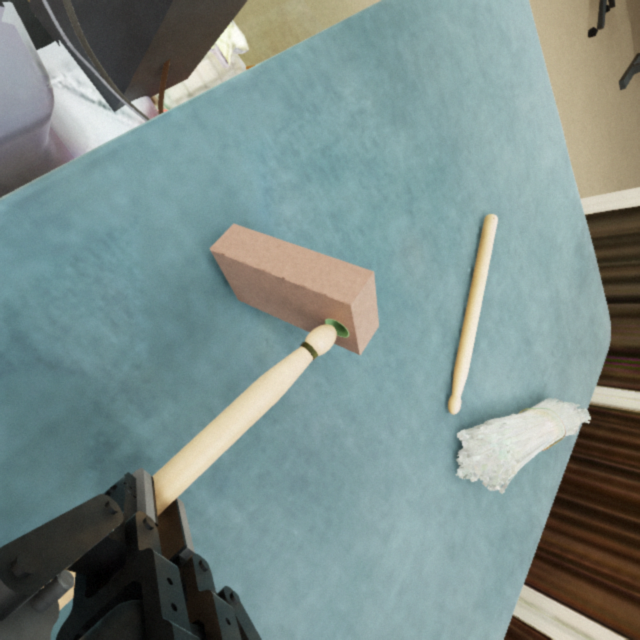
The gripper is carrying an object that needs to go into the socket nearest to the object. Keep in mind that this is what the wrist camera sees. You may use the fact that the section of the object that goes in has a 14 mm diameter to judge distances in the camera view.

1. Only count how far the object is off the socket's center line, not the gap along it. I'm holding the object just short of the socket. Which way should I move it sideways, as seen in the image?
Right.
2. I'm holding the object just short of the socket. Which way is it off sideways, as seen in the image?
Left.
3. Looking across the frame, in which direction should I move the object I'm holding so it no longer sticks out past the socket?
To the right.
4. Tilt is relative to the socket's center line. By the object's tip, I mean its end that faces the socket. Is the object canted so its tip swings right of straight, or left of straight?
Right
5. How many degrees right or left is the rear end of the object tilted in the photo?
11° left.
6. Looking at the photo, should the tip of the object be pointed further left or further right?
It should be pointed further left.
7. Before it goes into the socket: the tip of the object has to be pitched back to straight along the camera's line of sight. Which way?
Away from the lens
